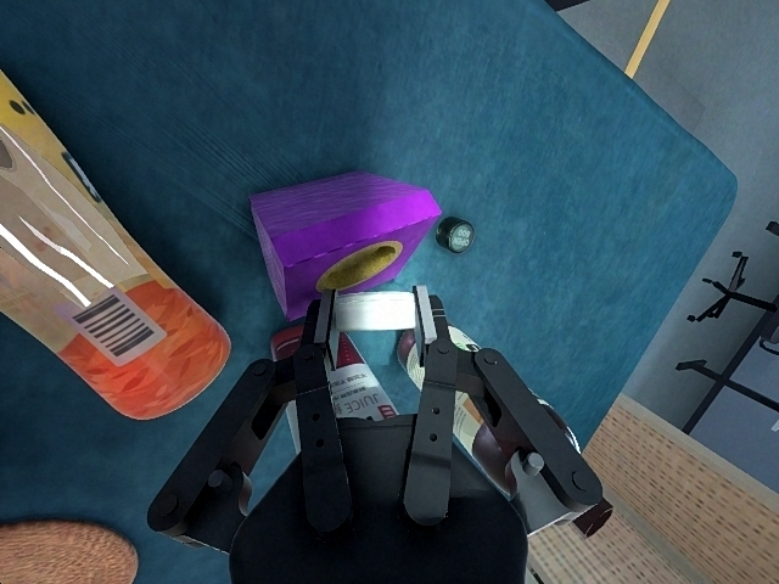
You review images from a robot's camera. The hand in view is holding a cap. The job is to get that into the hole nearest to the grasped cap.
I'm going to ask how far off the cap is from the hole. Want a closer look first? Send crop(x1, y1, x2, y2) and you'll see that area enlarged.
crop(290, 220, 430, 360)
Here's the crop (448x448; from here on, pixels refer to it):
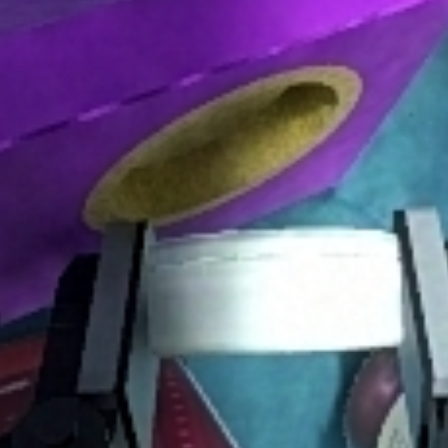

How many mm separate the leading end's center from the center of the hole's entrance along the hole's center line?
16.7 mm

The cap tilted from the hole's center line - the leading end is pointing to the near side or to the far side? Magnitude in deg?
Near side, 6 degrees

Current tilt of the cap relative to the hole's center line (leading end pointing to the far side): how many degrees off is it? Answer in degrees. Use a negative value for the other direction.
-6

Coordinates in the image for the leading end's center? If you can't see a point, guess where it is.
(273, 242)

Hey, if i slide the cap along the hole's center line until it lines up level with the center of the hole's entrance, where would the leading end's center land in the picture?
(226, 155)

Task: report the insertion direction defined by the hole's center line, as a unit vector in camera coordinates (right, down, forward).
[-0.47, -0.86, 0.20]

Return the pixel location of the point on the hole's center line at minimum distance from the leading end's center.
(273, 242)

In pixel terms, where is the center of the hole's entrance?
(226, 155)

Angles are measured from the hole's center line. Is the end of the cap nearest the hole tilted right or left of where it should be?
right

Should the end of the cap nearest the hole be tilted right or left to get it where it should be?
left

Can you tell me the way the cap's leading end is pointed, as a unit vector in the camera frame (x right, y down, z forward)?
[-0.05, -0.99, 0.11]

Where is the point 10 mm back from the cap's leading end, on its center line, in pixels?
(275, 304)

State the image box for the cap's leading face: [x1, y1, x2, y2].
[147, 228, 398, 254]
